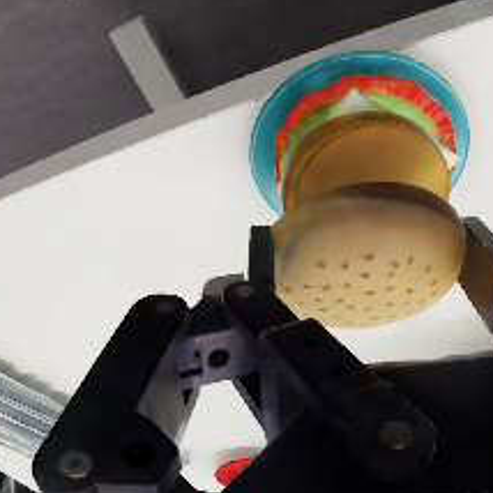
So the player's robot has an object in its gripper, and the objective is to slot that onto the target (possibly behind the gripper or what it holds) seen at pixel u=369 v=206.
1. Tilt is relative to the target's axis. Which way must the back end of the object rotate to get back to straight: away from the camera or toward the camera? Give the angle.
Toward the camera, 10°

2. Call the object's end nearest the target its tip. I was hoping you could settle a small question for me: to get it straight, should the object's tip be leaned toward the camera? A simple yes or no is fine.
No

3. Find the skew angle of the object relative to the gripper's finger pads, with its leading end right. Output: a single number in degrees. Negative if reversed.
0

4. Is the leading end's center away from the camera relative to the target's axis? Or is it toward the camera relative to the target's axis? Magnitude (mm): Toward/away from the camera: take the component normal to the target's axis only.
toward, 7.1 mm

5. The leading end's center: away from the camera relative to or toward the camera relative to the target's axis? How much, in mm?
toward, 7.1 mm
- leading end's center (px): (362, 247)
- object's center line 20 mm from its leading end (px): (370, 299)
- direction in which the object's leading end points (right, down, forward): [-0.02, -0.73, 0.69]
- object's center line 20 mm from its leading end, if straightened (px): (371, 293)
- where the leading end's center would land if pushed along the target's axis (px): (352, 195)
